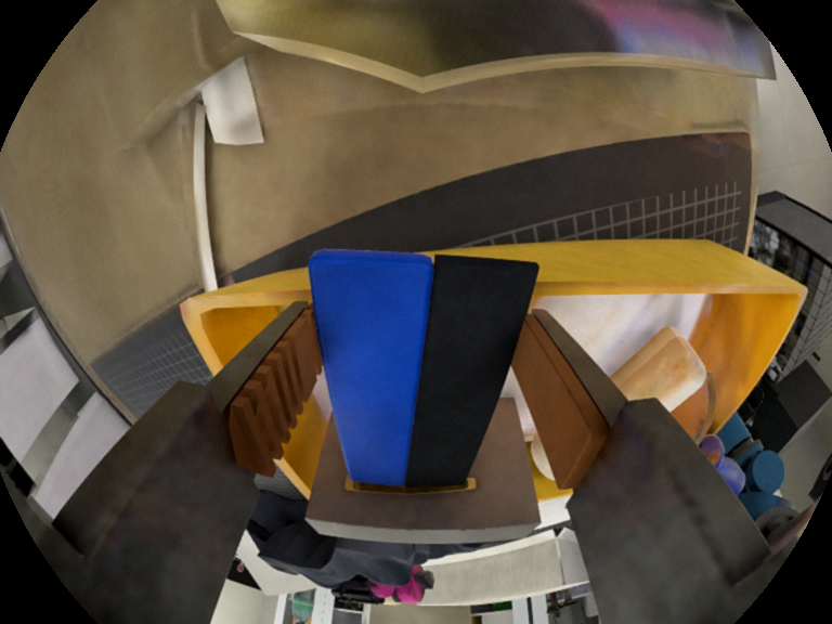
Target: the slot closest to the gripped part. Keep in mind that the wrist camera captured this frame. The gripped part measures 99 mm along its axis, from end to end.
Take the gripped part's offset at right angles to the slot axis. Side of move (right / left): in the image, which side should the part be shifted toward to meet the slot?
Right

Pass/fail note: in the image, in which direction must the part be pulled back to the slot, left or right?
Right

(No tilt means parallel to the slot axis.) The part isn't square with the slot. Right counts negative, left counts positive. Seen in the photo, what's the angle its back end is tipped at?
-4°
